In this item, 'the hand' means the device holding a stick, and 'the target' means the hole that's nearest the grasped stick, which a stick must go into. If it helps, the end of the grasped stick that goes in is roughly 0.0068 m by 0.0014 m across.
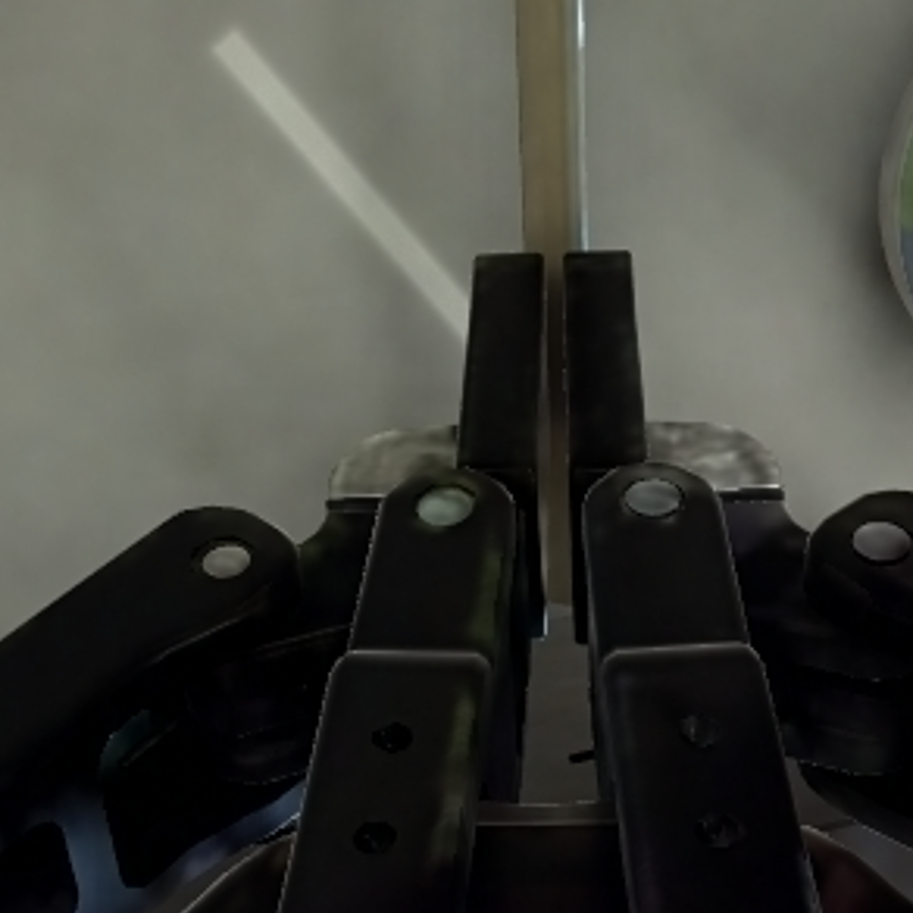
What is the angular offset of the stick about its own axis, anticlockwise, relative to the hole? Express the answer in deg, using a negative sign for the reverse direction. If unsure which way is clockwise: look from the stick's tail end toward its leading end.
-32
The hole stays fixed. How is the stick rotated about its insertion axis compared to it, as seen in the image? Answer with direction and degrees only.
clockwise 32 degrees
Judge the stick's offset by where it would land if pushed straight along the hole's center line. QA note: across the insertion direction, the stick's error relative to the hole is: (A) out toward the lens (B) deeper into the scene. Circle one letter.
B
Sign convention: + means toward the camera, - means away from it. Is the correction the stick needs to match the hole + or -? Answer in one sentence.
The correction is +.
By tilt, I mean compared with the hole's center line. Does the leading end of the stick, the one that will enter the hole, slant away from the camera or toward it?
away
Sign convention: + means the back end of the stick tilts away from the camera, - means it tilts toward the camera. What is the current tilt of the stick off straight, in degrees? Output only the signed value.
-6
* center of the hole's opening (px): [601, 751]
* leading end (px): [566, 603]
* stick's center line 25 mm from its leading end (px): [560, 397]
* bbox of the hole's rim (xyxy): [567, 739, 636, 764]
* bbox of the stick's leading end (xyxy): [536, 596, 596, 610]
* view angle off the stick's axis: 61 deg
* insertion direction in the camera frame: [0.19, 0.94, 0.29]
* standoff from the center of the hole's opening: 17.9 mm
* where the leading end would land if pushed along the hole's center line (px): [594, 745]
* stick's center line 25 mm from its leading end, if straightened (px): [525, 393]
